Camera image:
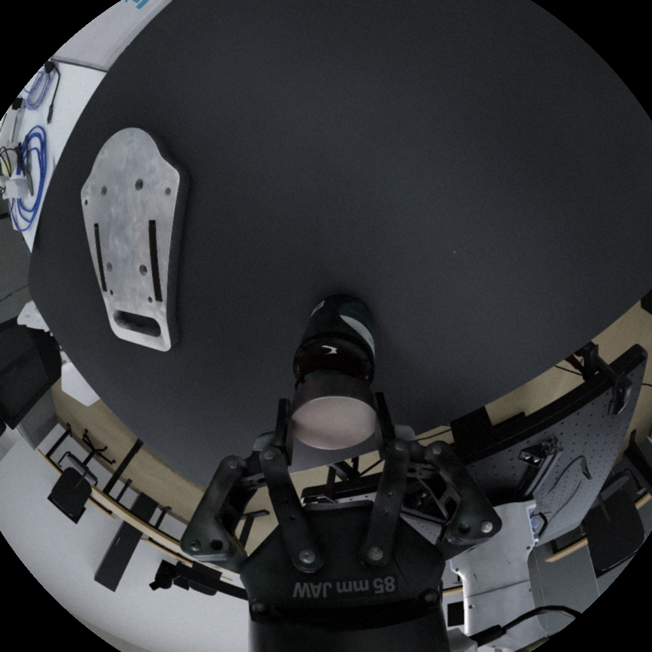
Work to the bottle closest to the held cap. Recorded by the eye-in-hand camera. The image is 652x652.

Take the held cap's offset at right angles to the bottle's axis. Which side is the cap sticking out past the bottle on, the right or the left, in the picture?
right

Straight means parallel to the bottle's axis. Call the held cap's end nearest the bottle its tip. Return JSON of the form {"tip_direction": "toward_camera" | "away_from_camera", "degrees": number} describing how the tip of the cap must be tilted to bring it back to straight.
{"tip_direction": "away_from_camera", "degrees": 3}

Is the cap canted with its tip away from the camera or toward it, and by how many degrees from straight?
Tip toward the camera, 3°

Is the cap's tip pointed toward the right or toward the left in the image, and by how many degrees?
Toward the left, 9°
